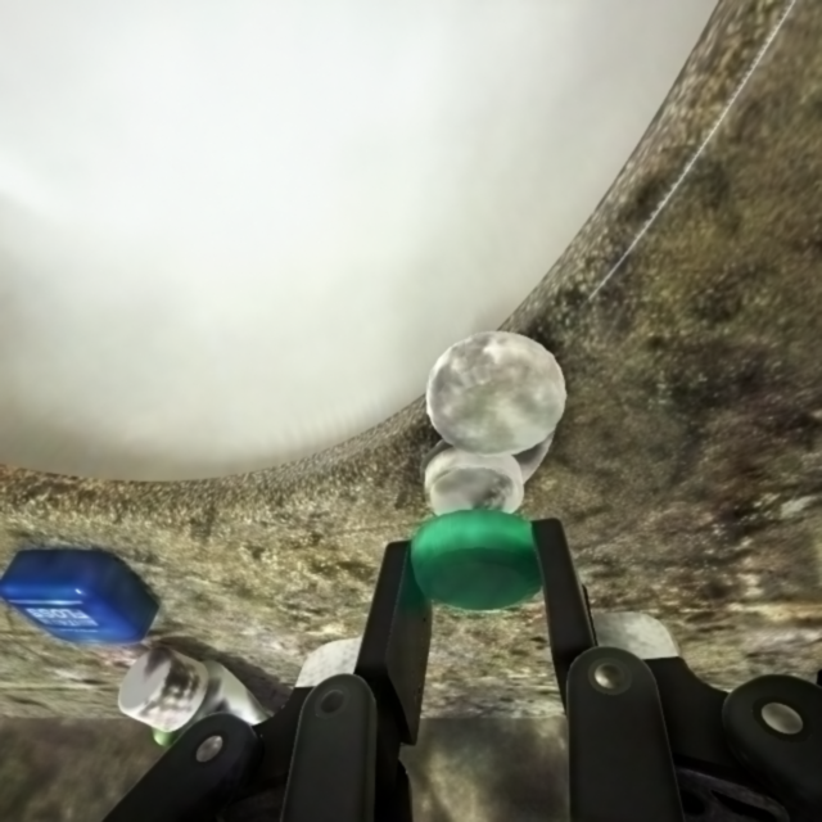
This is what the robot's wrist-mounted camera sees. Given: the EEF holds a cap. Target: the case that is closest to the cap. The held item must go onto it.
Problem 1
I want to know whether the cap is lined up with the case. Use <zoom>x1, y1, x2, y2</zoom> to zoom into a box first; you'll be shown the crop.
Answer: <zoom>350, 380, 620, 650</zoom>
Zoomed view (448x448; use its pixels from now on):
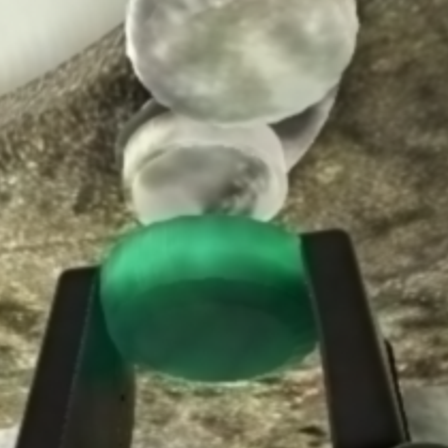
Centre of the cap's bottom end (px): x=210, y=278
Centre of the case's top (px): x=204, y=194
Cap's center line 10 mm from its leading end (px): x=213, y=343
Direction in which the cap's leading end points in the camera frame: [0.06, -0.67, 0.74]
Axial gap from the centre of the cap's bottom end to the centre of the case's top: 18.0 mm
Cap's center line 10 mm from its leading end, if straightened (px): x=214, y=343
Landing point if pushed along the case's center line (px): x=203, y=180
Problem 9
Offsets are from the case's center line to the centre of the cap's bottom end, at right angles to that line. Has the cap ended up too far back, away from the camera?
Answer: No
